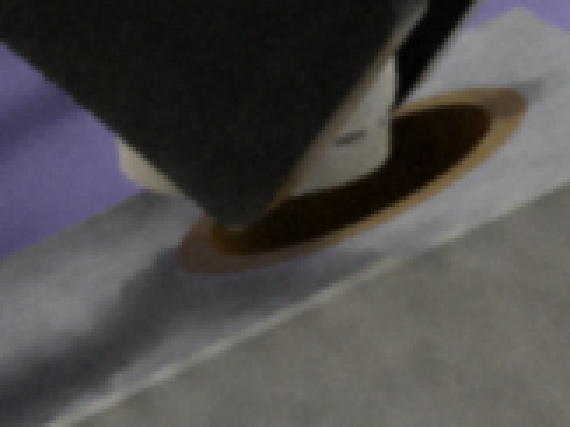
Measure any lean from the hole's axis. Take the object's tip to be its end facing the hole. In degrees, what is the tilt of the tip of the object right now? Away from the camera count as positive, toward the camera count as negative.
+4°
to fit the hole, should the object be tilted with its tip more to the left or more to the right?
right
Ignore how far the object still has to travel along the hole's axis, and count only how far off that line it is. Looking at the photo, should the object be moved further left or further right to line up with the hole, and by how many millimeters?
Further right, 6 mm
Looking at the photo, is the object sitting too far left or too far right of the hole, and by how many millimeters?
Too far left, 6 mm
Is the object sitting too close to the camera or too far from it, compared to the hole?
Too close
